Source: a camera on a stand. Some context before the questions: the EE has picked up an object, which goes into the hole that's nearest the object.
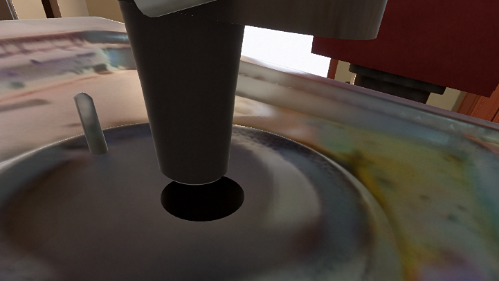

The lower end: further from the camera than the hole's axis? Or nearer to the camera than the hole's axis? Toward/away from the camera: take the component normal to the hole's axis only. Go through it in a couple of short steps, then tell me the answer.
Lower end at [195, 168], hole at [204, 195]
Gap along the axis ≈ 12.0 mm
Pushed straight in, it lands at [198, 207]
Its miss has a component of 12.0 px nearer to the camera
Scale that way ≈ 2.36 px/mm
Offset = 12.0 / 2.36 = 5.1 mm
Answer: nearer
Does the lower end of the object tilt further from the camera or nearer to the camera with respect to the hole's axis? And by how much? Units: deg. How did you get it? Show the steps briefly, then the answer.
If it were straight, the object would be seen about 57° from end-on
It's seen about 57° from end-on
Its top leans 57 - 57 = 0°
Answer: 0°
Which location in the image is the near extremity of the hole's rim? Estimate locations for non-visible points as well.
[206, 221]
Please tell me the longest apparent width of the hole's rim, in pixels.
84
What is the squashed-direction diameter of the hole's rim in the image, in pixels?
48
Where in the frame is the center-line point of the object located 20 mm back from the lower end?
[191, 80]
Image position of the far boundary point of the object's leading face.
[194, 152]
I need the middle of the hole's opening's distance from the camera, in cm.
8.3 cm
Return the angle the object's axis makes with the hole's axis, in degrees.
1
